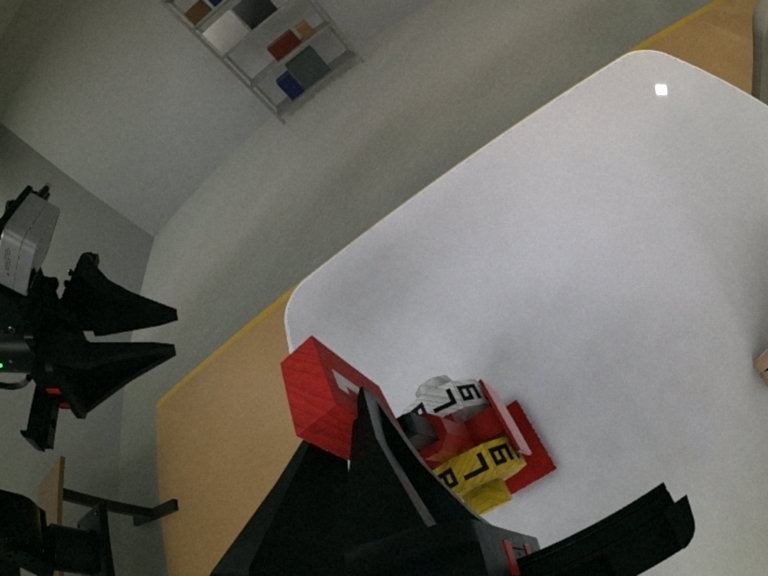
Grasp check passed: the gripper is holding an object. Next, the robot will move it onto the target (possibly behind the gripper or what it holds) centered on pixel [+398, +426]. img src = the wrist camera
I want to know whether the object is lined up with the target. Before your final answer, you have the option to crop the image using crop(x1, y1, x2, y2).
crop(280, 370, 420, 510)
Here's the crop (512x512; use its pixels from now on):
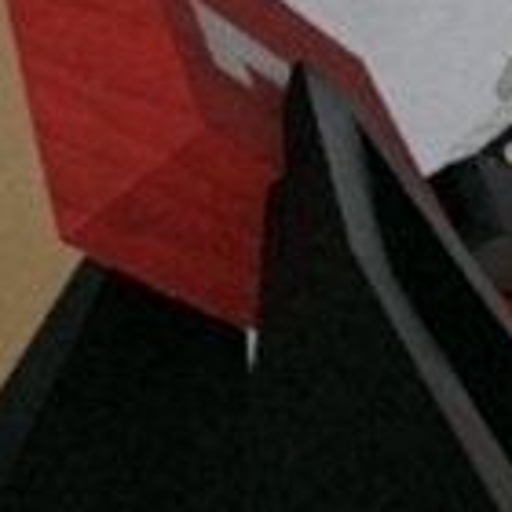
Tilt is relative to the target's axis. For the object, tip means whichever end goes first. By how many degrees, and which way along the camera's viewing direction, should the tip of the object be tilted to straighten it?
7° away from the camera
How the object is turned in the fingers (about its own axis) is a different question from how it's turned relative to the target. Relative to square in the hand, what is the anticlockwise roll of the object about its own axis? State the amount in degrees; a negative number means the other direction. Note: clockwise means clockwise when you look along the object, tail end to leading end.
13
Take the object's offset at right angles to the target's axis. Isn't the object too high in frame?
No
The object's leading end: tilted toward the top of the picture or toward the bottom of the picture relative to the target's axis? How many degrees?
9 degrees down
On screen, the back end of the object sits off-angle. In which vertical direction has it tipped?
Up
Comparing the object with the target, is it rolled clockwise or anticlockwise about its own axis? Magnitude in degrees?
15 degrees anticlockwise
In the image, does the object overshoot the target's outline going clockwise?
No.
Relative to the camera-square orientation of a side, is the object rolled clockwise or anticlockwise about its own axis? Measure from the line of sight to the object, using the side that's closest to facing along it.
Clockwise
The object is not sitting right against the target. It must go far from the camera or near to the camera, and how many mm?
Near to the camera, by 6.0 mm.
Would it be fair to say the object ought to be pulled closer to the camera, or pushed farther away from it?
pulled
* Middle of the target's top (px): (433, 206)
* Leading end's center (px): (360, 209)
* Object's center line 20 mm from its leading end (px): (259, 149)
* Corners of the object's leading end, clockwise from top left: (258, 143), (363, 58), (484, 286), (358, 378)
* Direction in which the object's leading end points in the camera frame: [0.56, 0.60, 0.57]
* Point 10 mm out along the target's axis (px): (392, 193)
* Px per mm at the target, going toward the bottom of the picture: 7.8
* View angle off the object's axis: 42 degrees
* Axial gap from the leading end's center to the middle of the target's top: 6.5 mm
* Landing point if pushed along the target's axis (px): (387, 218)
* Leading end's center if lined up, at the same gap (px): (407, 198)
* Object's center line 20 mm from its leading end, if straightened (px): (265, 180)
